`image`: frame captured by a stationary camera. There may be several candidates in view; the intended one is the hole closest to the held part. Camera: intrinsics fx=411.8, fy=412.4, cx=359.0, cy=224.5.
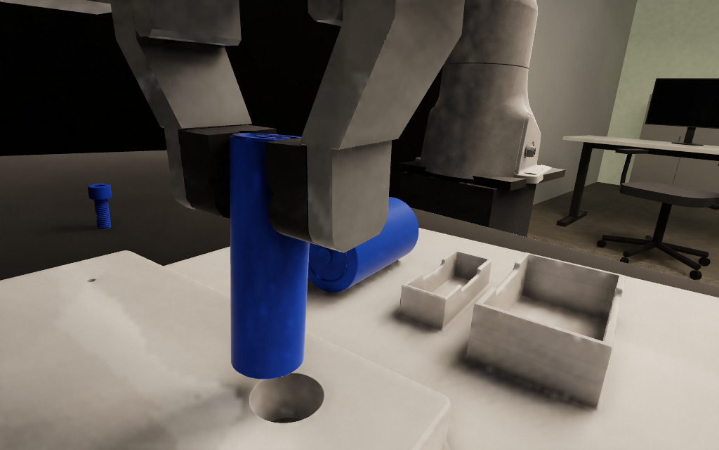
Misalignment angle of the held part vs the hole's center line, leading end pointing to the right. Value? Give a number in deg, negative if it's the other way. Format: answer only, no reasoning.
-1
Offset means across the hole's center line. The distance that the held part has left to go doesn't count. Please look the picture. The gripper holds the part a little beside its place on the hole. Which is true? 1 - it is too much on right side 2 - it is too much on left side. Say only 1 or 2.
2
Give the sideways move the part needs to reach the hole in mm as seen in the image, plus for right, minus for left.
+4.3 mm
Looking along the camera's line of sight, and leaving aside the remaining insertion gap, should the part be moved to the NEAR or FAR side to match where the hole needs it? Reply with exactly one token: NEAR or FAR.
NEAR
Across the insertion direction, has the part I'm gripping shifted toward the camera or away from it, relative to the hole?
It has shifted away from the camera.
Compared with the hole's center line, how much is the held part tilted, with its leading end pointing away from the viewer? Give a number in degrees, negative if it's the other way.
-1
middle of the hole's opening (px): (287, 395)
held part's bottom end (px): (268, 358)
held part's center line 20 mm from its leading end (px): (269, 276)
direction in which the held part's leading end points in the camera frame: [-0.08, 0.96, 0.26]
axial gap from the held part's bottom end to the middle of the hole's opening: 9.3 mm
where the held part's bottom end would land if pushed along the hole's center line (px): (268, 393)
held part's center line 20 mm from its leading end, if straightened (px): (267, 276)
